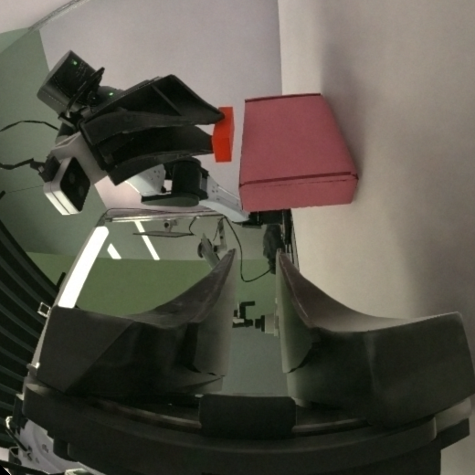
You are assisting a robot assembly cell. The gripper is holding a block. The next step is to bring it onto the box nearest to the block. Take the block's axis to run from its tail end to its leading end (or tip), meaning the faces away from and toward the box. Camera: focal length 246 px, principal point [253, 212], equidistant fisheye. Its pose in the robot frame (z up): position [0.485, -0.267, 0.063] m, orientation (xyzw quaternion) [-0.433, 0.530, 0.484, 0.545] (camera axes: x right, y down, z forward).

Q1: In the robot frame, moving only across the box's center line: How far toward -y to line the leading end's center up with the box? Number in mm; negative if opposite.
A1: -9.3
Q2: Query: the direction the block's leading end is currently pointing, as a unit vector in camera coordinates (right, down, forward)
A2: [1.00, -0.01, -0.01]
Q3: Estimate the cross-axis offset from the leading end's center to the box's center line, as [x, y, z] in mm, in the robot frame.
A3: [-9.3, 9.3, 0.0]
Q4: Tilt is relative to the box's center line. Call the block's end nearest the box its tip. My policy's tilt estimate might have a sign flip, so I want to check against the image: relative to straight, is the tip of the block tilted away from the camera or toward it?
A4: The tip is tilted away from the camera.
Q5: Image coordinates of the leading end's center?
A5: [232, 132]
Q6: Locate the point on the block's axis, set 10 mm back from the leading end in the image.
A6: [220, 132]
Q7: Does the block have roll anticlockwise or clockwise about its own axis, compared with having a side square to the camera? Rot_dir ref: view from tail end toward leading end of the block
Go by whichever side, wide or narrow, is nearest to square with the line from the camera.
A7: Clockwise
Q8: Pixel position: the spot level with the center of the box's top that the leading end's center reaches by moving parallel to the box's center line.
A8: [242, 131]
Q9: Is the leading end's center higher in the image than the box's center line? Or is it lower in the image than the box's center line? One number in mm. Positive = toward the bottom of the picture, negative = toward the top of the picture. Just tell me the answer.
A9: -12.5
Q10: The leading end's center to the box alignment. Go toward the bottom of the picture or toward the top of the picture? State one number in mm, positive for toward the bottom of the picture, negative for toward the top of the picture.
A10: 12.5
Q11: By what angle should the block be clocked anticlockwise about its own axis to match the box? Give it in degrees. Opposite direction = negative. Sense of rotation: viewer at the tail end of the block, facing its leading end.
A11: 0.1
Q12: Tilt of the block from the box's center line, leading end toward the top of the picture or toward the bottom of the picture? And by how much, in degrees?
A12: Down, 2.4°
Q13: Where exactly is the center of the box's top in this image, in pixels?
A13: [243, 146]
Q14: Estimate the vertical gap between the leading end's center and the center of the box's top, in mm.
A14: 8.7 mm
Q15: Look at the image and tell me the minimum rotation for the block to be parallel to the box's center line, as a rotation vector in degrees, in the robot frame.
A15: [-3, -1, 0]
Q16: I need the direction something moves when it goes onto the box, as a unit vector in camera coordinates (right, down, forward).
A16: [1.00, -0.04, -0.06]
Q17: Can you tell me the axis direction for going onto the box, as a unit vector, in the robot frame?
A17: [0.00, 0.00, -1.00]
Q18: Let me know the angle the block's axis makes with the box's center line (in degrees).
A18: 3.3°
